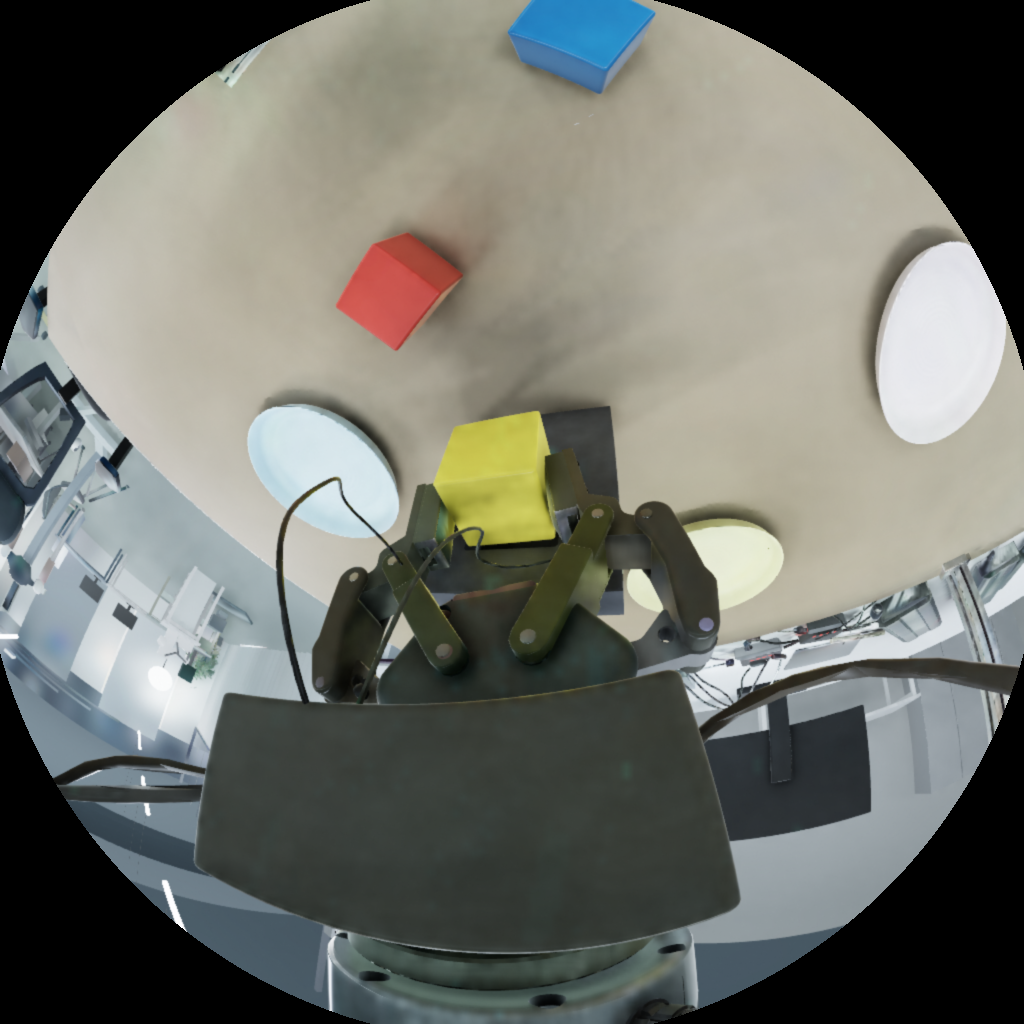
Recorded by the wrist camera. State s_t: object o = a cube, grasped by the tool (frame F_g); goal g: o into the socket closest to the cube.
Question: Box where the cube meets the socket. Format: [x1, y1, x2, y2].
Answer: [420, 410, 580, 570]
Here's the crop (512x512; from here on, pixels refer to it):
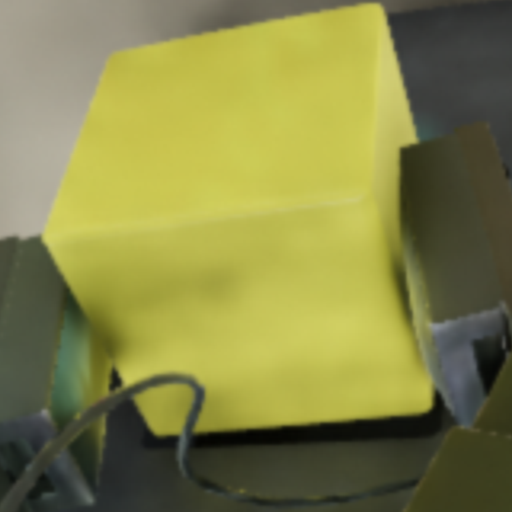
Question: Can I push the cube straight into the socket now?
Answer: Not yet. Twist the cube 3° clockwise, as seen from its rear end. Then guide it straight in.
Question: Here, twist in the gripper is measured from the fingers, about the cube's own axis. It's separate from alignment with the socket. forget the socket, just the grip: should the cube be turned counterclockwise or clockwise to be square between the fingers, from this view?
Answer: counterclockwise
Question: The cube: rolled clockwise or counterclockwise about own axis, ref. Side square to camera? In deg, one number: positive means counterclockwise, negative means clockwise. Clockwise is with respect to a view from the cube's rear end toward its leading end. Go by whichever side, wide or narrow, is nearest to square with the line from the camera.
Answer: -21
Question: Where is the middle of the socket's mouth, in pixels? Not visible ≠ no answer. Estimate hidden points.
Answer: (306, 326)
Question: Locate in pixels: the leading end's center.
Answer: (302, 323)
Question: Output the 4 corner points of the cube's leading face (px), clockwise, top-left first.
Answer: (196, 247), (437, 214), (434, 416), (154, 442)
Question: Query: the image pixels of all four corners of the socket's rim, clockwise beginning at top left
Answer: (199, 238), (459, 212), (441, 436), (138, 450)
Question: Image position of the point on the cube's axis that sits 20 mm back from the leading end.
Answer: (271, 244)
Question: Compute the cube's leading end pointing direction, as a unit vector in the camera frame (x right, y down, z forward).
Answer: [0.27, 0.67, 0.70]
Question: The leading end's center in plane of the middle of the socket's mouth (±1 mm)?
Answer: Yes
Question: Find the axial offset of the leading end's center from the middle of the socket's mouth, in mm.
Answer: 0.5
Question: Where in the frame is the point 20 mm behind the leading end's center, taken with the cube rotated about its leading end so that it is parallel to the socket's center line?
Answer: (271, 245)
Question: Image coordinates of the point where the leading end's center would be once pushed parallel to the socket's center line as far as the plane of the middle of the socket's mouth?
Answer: (303, 325)
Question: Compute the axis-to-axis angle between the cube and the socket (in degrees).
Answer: 0
